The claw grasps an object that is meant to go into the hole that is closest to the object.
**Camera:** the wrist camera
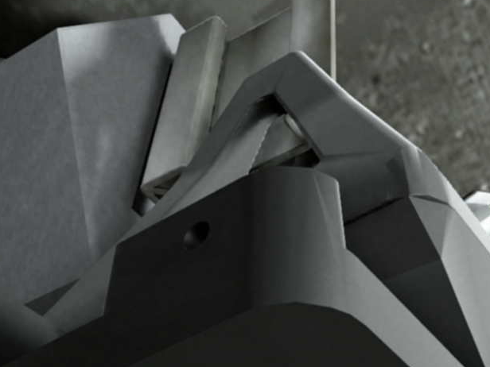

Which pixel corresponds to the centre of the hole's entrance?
[212, 188]
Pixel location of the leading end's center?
[221, 165]
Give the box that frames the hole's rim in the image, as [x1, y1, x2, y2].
[131, 62, 269, 327]
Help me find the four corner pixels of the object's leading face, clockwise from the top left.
[177, 36], [279, 149], [268, 306], [137, 188]
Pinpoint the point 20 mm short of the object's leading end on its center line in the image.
[285, 134]
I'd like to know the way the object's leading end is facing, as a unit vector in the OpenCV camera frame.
[-0.84, 0.41, 0.35]
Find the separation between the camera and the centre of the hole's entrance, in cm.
20.6 cm
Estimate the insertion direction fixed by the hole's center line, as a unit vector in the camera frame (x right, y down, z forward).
[-0.85, 0.42, 0.31]
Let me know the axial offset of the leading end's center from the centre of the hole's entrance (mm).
7
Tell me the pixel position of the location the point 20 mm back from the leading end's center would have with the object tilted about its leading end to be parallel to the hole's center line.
[286, 133]
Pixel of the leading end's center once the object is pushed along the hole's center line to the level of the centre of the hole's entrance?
[197, 176]
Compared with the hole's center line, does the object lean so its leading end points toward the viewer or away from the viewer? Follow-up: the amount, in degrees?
2 degrees away
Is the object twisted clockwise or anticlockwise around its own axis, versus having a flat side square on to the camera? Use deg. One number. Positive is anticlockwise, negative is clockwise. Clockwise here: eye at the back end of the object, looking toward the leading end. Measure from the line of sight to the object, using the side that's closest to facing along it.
35
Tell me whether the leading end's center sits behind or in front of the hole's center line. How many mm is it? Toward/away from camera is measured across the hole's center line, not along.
4 mm in front
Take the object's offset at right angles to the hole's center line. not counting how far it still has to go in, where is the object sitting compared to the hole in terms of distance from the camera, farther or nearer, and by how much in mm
nearer, 4 mm
